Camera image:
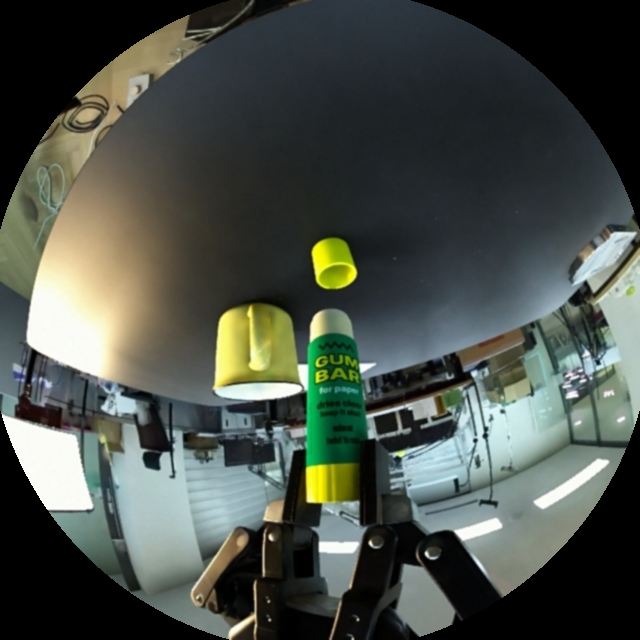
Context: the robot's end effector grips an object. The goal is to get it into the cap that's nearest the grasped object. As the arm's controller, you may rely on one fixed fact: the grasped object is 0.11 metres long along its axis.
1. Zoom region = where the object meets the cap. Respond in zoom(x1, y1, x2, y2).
zoom(210, 210, 480, 480)
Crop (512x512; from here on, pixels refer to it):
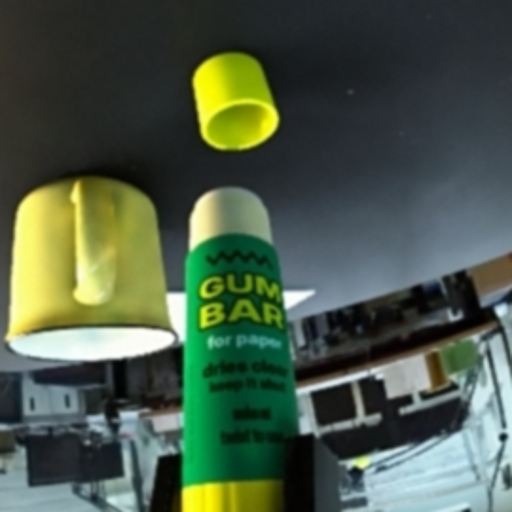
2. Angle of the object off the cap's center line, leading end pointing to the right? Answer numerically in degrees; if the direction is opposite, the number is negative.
4.4
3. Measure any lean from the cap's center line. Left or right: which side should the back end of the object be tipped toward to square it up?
Right
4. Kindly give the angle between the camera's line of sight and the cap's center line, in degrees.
52.0
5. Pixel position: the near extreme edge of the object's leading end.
(223,186)
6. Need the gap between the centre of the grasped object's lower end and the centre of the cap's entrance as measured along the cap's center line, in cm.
3.5
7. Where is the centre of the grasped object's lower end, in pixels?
(229,211)
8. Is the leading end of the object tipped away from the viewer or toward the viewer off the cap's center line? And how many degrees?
17.3 degrees away
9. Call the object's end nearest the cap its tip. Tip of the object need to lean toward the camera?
Yes
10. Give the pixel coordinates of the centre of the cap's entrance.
(240,126)
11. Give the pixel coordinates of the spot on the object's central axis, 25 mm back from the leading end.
(232,267)
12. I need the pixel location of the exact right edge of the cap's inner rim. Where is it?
(274,119)
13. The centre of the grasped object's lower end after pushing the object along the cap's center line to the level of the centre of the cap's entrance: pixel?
(214,134)
